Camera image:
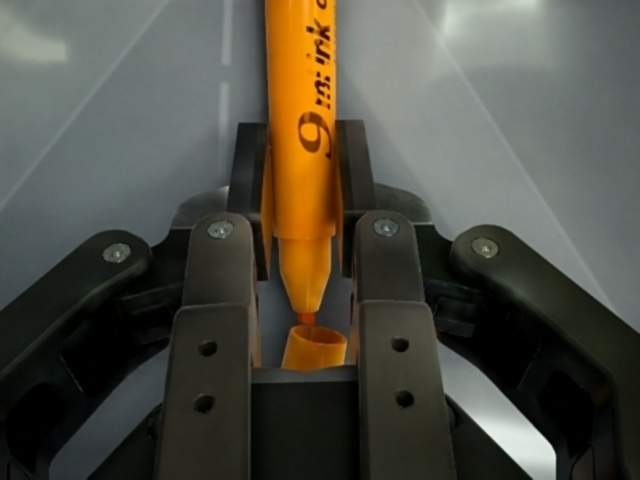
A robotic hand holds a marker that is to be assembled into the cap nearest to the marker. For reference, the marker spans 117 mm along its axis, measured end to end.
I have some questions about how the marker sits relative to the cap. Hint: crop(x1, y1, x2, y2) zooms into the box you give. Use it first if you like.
crop(220, 180, 400, 360)
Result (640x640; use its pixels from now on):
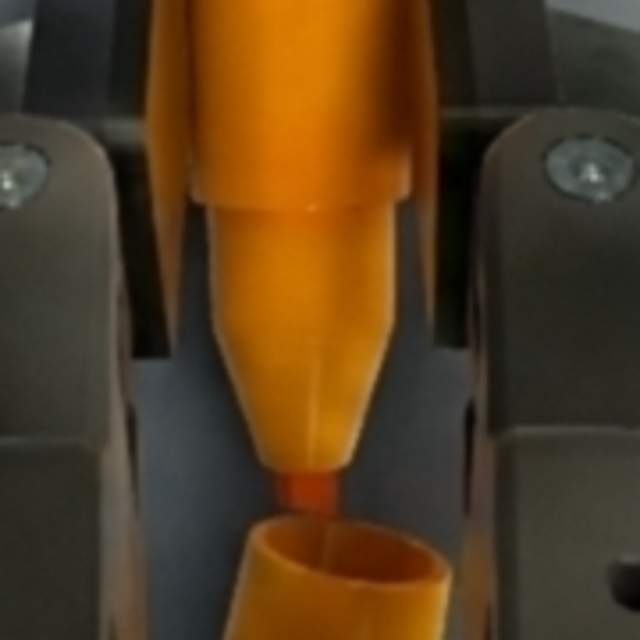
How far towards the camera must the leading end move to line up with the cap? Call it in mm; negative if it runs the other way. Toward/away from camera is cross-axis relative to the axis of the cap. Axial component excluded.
2
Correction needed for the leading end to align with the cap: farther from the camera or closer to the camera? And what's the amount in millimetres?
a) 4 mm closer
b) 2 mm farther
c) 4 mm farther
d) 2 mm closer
d
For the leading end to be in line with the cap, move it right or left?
Right
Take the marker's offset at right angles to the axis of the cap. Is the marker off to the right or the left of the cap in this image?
The left
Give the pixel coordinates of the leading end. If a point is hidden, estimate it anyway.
x=312, y=521
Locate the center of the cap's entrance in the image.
x=350, y=550
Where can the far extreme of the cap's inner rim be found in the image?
x=354, y=524
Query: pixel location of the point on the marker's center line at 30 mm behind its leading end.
x=305, y=143
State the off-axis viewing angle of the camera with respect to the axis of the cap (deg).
72 degrees
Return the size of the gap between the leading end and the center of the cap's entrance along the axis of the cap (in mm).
1 mm
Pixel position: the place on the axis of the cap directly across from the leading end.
x=352, y=537
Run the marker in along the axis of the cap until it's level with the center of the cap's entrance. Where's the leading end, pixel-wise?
x=310, y=534
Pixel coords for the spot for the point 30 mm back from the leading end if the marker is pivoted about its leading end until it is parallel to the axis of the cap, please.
x=382, y=149
